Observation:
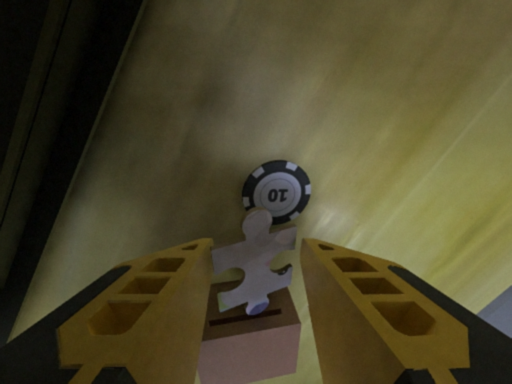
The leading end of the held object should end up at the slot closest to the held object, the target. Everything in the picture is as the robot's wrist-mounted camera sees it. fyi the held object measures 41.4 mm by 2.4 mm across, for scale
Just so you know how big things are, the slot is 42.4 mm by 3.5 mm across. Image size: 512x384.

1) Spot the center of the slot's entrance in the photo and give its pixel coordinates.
(245, 317)
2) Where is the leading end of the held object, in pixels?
(256, 311)
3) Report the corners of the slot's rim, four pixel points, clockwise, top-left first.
(208, 320), (280, 308), (282, 313), (208, 326)
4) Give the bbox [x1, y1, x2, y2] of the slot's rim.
[208, 308, 282, 326]
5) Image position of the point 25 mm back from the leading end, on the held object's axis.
(256, 282)
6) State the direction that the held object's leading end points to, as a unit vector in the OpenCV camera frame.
[0.00, 0.88, 0.47]
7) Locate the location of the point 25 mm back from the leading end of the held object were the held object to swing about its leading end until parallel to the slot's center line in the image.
(256, 280)
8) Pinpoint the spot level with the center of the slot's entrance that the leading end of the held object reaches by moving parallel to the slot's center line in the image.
(256, 314)
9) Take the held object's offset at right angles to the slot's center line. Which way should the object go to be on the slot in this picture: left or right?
left
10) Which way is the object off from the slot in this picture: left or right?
right
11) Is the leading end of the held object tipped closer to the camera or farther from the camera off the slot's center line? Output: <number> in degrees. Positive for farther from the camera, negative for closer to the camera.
3
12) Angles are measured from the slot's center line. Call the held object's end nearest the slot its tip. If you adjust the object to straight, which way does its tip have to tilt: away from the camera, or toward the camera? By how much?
Toward the camera, 3 degrees
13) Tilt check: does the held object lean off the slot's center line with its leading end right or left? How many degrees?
1° left
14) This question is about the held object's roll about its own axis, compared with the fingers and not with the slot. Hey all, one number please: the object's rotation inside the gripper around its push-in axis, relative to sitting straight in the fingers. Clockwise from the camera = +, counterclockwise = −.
-22°
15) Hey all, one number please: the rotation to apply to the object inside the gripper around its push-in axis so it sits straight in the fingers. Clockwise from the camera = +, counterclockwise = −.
22°
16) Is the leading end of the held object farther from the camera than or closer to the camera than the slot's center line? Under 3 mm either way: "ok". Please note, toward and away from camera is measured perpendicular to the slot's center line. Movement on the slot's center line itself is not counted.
ok
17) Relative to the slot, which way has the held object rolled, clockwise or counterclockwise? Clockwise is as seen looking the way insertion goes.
counterclockwise
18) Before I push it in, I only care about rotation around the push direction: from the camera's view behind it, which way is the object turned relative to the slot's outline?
Counterclockwise
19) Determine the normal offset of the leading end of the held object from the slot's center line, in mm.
7
